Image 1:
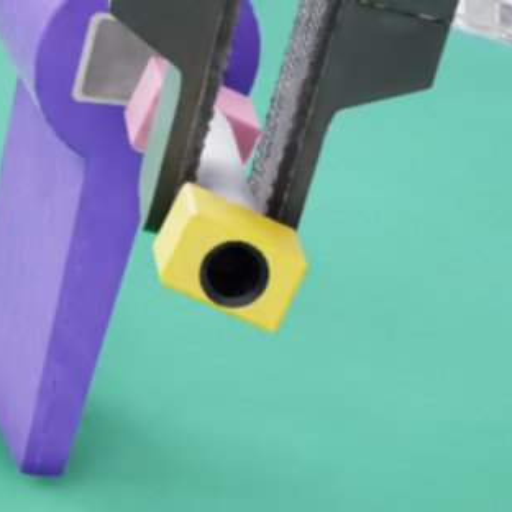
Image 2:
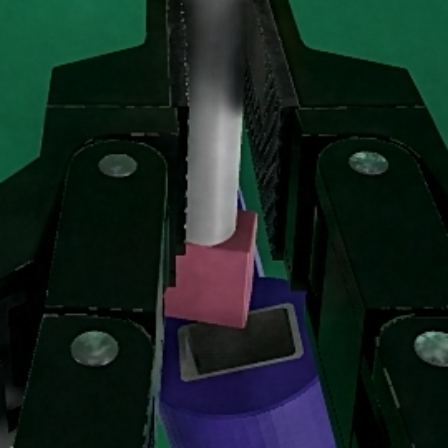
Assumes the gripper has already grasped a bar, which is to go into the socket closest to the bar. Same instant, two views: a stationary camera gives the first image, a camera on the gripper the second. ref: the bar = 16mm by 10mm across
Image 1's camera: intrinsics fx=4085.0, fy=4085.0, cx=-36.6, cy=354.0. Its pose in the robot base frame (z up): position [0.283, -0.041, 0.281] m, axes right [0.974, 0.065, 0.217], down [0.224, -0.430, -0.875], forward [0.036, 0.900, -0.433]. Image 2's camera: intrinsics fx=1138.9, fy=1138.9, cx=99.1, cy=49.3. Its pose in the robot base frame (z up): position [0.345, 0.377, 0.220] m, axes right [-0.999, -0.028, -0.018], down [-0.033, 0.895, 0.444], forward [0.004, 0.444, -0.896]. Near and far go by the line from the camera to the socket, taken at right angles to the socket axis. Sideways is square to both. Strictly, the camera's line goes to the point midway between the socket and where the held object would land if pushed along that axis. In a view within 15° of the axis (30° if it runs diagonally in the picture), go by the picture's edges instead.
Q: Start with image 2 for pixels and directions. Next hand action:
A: Swing the bar's back end 14 deg left and 11 deg away from the camera, pivoting on its leading end. Turn it 14 deg counterclockwise, as seen from its back end. Move the bar 4.0 mm right and 3.4 mm towards the camera. Then guide it straight in.
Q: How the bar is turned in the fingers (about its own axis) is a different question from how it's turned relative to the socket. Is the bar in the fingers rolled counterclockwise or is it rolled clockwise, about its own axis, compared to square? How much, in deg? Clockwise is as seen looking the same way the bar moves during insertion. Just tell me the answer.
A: clockwise, 12 deg
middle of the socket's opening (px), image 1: (149, 63)
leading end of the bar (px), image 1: (187, 107)
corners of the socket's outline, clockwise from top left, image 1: (99, 17), (218, 31), (198, 108), (79, 95)
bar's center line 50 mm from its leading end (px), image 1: (214, 201)
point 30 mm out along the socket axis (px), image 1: (209, 154)
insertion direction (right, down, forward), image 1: [-0.24, -0.48, 0.85]
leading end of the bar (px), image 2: (201, 301)
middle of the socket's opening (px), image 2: (238, 341)
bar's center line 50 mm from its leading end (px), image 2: (210, 61)
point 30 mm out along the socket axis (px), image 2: (195, 198)
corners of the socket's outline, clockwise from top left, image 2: (184, 328), (286, 306), (296, 354), (188, 377)
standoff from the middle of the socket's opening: 7.6 mm
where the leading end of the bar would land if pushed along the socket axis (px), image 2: (212, 335)
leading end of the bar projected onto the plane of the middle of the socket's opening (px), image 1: (172, 84)
